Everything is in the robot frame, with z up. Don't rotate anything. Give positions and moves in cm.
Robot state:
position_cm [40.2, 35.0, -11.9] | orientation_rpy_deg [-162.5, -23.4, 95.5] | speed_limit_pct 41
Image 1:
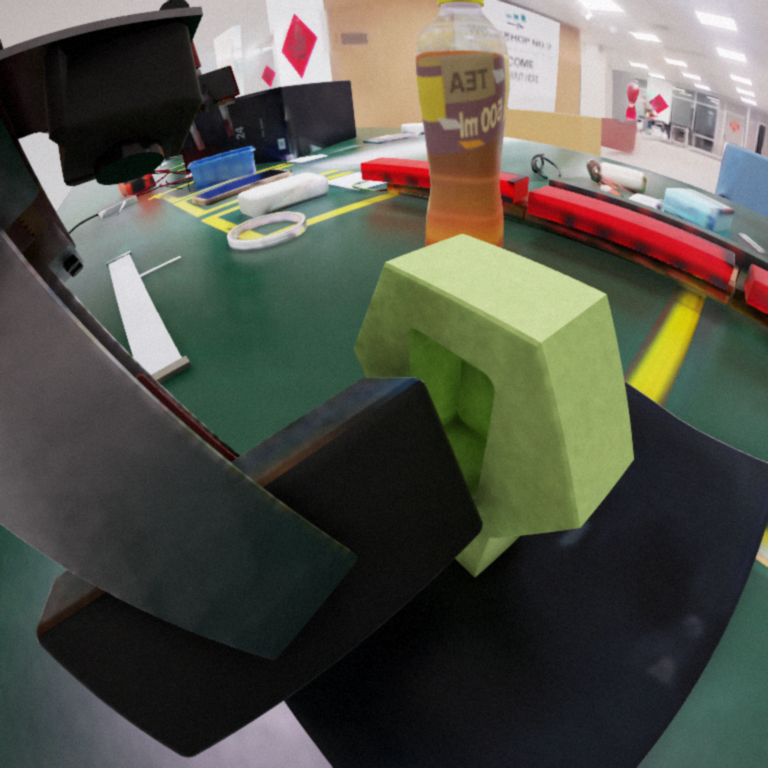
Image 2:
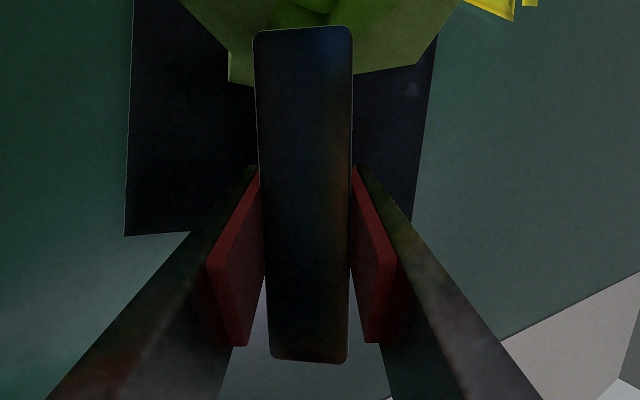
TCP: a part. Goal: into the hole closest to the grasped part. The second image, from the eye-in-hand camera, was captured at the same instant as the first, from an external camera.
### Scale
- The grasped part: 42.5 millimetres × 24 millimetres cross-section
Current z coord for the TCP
-11.9 cm
